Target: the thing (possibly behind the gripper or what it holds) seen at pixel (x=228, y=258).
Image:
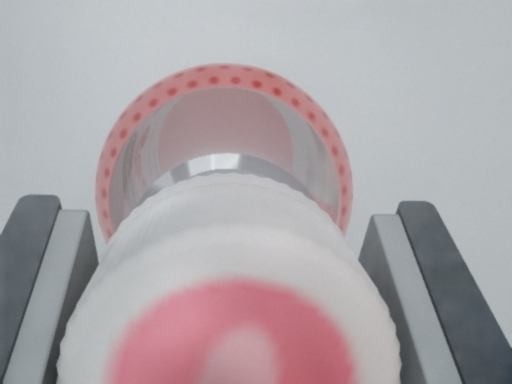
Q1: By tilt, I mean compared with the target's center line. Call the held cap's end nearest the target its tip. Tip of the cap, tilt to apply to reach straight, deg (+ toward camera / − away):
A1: -5.3°
